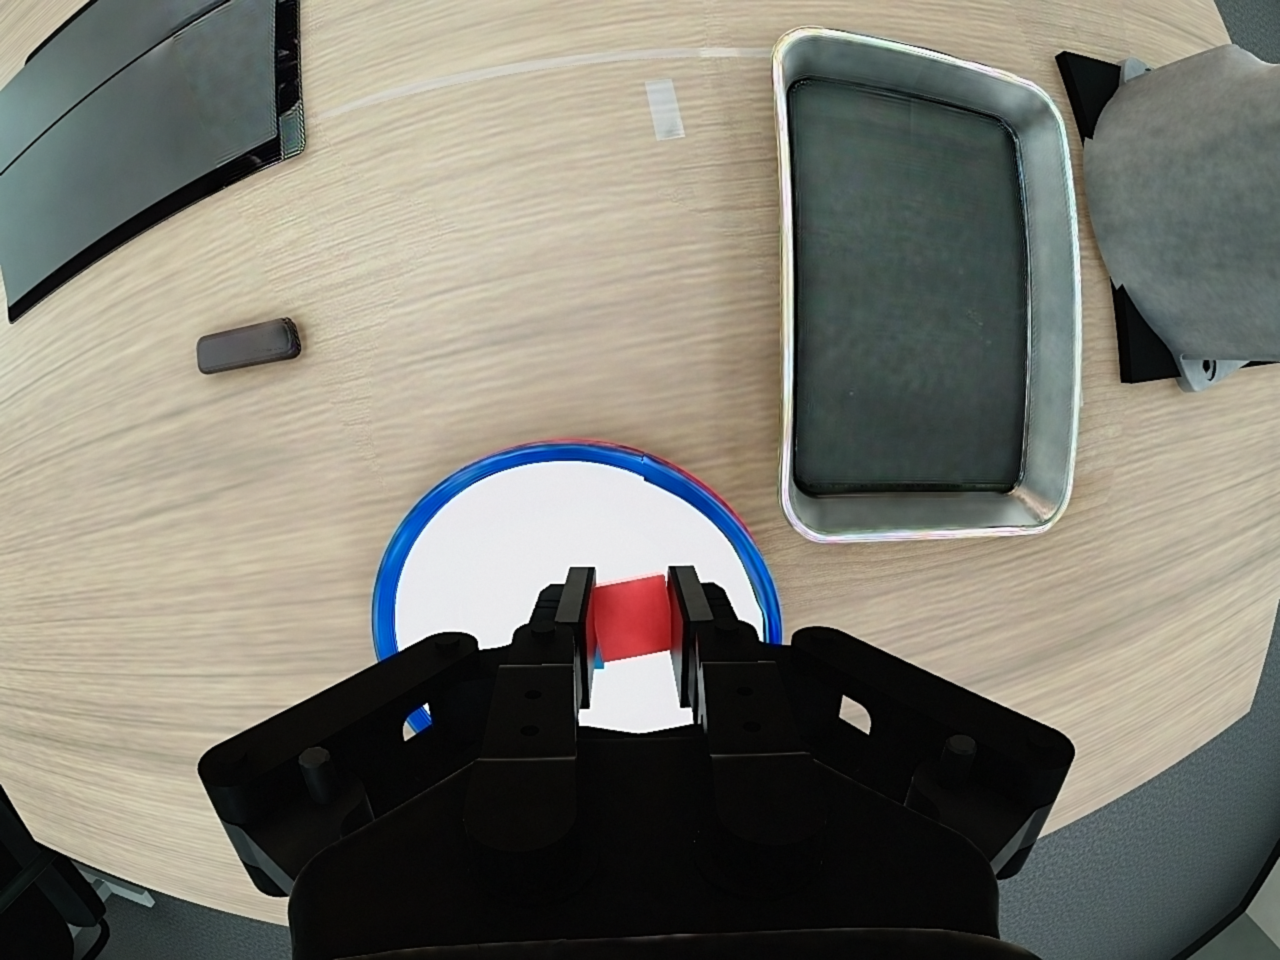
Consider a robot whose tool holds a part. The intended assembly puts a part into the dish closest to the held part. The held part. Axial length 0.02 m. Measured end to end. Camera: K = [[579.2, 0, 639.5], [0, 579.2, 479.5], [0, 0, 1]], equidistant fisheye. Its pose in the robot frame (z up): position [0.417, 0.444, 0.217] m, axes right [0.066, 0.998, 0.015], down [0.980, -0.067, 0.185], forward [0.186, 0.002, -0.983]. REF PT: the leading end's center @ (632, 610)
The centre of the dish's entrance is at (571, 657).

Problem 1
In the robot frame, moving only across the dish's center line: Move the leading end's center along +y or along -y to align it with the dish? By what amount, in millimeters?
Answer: 22.3 mm -y

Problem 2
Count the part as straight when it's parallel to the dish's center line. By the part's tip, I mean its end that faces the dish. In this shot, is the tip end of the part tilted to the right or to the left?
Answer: It's tilted to the right.

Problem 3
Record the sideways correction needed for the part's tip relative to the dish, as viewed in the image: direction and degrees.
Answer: Left, 2°

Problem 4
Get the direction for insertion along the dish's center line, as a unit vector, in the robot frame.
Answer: [0.00, 0.00, -1.00]

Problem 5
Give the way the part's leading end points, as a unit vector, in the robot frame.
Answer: [0.30, -0.02, -0.95]

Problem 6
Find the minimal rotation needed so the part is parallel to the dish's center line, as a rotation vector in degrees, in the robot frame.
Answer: [1, 17, 0]

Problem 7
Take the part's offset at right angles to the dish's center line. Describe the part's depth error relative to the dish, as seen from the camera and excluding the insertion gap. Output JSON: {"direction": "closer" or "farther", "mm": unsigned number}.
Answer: {"direction": "closer", "mm": 27.5}

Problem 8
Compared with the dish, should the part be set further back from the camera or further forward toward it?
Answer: Further back

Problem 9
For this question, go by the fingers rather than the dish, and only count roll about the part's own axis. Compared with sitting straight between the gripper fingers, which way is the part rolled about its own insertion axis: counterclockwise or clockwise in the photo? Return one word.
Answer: counterclockwise

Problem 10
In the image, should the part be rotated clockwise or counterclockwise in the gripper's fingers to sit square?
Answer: clockwise

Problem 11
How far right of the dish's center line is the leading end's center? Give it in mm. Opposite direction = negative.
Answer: 17.4

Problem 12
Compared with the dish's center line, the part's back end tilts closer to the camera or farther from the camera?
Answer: Closer

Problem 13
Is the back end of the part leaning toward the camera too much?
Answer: Yes
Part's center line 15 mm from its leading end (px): (632, 616)
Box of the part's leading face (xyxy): [591, 570, 673, 650]
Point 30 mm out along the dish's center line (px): (561, 705)
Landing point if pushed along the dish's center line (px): (632, 588)
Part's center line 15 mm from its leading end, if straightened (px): (632, 633)
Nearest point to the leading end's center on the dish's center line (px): (565, 684)
